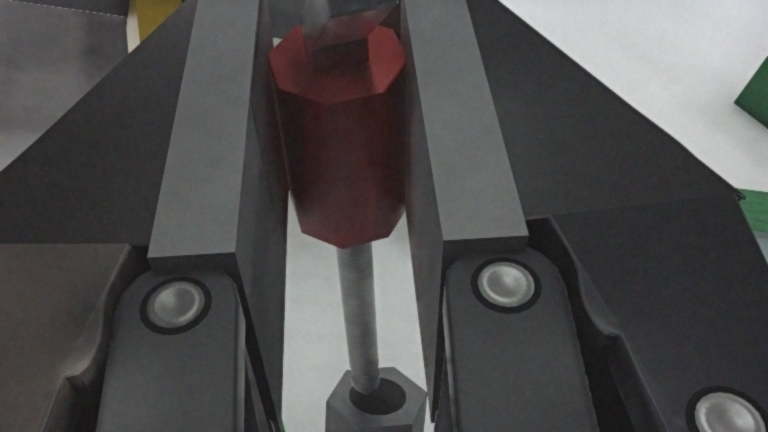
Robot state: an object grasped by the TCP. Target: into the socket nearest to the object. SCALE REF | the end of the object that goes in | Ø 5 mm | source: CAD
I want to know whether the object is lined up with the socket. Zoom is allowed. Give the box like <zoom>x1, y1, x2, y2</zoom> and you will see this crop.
<zoom>210, 172, 470, 432</zoom>
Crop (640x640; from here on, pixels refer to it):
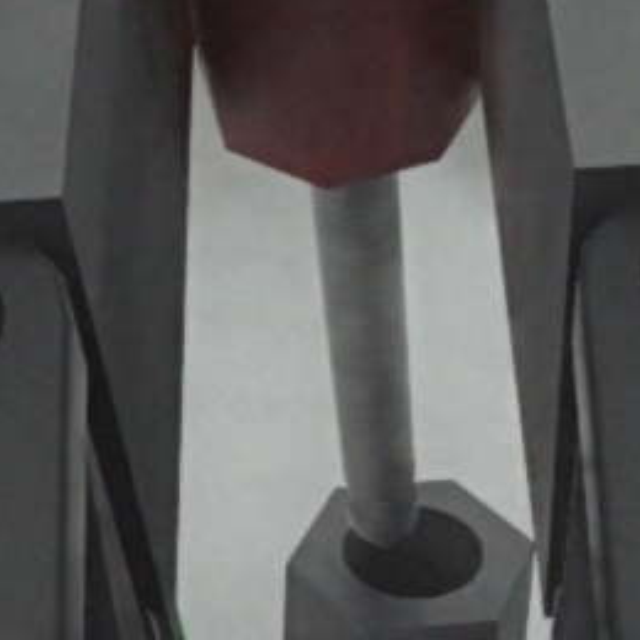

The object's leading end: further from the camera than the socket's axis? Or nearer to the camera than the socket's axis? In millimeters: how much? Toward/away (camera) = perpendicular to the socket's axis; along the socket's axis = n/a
Nearer, 1 mm

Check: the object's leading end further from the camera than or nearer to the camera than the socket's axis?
Nearer

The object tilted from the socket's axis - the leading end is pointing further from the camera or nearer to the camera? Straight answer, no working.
Further

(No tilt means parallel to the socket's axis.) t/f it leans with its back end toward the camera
true

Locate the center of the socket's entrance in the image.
(412, 550)

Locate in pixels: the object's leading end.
(384, 534)

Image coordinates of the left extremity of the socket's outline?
(341, 545)

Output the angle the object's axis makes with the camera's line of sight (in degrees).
27°

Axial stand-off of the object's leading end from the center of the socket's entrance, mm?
2 mm

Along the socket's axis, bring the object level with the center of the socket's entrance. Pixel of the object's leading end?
(383, 555)
